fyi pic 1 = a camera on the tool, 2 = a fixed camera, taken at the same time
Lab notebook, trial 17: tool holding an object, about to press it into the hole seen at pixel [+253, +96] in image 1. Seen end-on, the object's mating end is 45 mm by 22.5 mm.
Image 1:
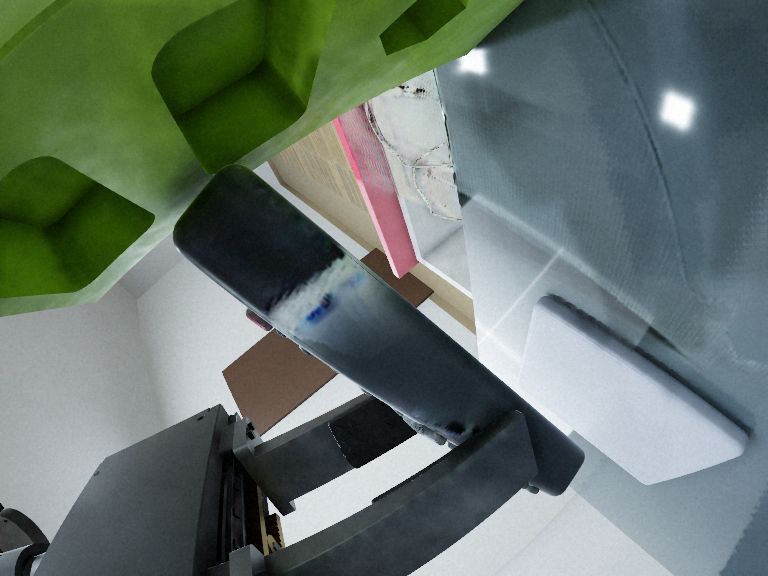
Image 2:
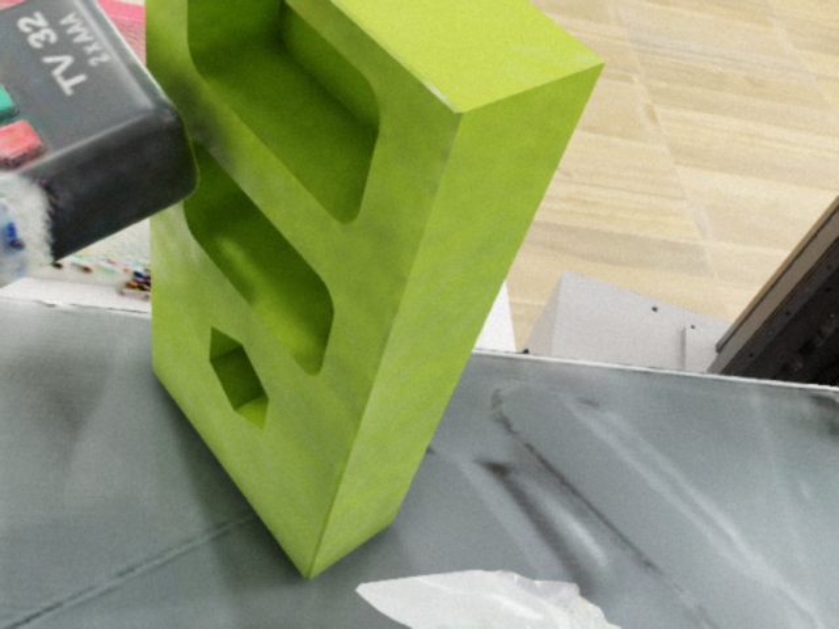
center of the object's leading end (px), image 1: (208, 209)
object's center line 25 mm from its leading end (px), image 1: (282, 269)
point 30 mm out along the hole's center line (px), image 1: (355, 233)
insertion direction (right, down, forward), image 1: [-0.58, -0.79, -0.21]
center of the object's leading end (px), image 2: (146, 83)
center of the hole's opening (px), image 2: (251, 256)
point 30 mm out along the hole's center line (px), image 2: (104, 316)
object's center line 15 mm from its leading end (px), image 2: (72, 115)
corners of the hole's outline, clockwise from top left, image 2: (185, 125), (338, 297), (317, 387), (182, 225)
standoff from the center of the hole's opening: 3.1 mm
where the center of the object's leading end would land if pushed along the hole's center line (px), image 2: (161, 80)
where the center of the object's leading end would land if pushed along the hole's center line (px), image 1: (201, 200)
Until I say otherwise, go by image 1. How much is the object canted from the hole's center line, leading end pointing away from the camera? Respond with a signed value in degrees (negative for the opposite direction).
-5.4
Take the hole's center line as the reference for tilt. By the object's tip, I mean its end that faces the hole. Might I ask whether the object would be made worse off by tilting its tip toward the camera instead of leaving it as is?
Yes
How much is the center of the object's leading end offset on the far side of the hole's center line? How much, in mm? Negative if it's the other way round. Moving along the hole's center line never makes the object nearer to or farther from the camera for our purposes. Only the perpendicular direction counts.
32.0
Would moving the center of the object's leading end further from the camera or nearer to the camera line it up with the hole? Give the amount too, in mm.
32.0 mm nearer
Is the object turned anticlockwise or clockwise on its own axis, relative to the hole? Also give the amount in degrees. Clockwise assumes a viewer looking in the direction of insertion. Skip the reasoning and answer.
0.8 degrees clockwise
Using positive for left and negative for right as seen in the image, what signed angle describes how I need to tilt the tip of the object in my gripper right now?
-14.0°
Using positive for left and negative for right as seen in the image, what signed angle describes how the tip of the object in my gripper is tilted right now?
14.0°
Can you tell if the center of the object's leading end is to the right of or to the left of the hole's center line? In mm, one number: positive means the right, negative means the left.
-20.7
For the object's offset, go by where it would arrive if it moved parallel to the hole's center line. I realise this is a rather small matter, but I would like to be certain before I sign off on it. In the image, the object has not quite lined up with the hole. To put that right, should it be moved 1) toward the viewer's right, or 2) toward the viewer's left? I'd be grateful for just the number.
1
